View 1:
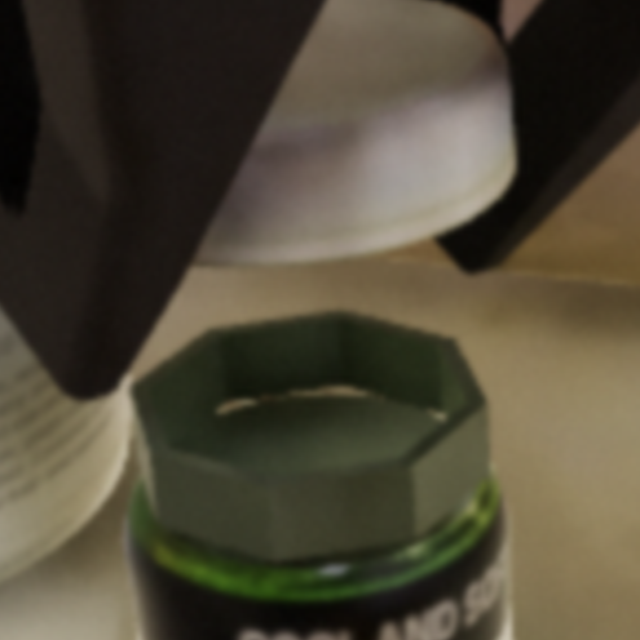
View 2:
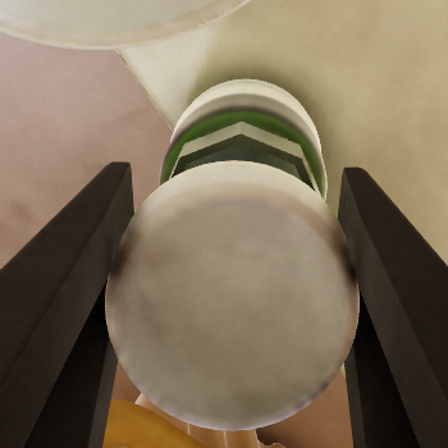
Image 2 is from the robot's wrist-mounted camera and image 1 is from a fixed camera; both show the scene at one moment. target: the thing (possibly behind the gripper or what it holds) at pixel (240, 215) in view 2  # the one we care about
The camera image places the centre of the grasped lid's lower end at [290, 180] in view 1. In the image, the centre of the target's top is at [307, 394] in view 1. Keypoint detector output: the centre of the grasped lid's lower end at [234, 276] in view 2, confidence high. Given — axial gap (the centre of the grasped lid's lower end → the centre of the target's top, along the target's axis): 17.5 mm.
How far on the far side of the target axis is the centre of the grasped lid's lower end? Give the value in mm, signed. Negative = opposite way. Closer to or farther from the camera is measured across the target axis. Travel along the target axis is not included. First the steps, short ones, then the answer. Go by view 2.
View 2: leading end at [234, 276], target at [240, 215]
View 1: leading end at [290, 180], target at [307, 394]
Let g be the gap along the axis, d the offset away from view 2's camera, and s the offset to the right in view 2
s ≈ -0.2 mm
In view 2 it looks 8.0 mm out along the axis: 0.44 g + 0.9 d = 8.0
In view 1 it looks 15.2 mm out along the axis: 0.88 g - 0.43 d + 0.22 s = 15.2
Solving: g = 17.5 mm, d = 0.3 mm
Answer: 0.3
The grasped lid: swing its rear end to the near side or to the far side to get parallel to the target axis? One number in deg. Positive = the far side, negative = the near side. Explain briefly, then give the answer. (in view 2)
Leading end at [234, 276]
10 mm back along its center line: [231, 315]
If it were straight, that would be at [230, 320]
The difference has a component of 4.9 px to the near side
At about 7.52 px/mm, that's 4.9 / 7.52 = 0.7 mm
Its rear end leans asin(0.7 / 10) = 4° that way, so its leading end points to the far side
Answer: 4
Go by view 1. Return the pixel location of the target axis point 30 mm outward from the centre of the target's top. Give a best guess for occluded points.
[276, 11]
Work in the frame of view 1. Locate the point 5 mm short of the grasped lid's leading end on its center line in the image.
[283, 113]
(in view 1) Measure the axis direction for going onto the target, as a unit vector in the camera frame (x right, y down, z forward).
[0.03, 0.82, 0.58]
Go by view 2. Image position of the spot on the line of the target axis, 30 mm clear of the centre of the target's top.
[231, 330]
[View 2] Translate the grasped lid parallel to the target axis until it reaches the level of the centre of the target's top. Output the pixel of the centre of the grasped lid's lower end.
[239, 217]
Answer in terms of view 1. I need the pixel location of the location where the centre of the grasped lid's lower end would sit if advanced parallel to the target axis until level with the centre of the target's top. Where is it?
[307, 397]
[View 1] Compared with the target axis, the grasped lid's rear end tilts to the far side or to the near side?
far side
